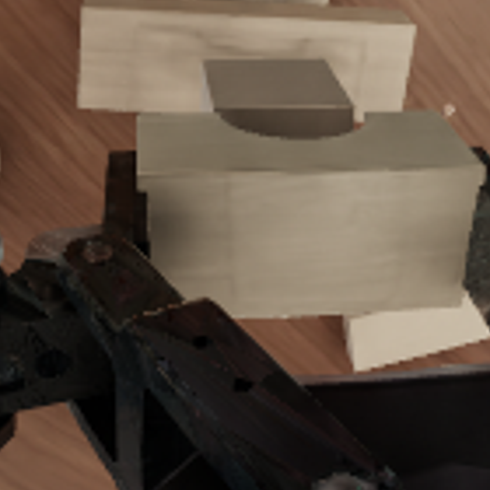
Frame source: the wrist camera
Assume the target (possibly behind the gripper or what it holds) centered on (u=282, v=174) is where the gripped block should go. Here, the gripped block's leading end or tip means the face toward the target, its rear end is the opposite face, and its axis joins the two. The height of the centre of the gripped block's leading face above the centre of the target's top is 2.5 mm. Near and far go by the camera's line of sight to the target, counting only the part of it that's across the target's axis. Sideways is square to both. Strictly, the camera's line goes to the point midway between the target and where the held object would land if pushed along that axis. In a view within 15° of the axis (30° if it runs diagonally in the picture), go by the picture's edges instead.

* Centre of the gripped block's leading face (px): (287, 178)
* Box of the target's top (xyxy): [209, 105, 357, 239]
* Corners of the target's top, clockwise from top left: (212, 108), (357, 105), (344, 234), (209, 239)
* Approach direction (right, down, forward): [-0.03, -0.35, 0.94]
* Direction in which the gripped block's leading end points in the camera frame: [-0.02, -0.29, 0.96]
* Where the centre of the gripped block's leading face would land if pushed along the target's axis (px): (285, 172)
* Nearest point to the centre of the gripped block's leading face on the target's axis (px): (284, 180)
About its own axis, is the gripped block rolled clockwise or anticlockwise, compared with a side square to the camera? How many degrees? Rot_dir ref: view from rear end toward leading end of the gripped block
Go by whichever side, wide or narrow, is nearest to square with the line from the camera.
22.6 degrees clockwise
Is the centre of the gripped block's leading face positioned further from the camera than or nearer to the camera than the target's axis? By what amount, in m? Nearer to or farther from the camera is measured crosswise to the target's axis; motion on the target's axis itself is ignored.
0.000 m
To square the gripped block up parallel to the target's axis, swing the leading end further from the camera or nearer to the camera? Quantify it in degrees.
3.2 degrees nearer
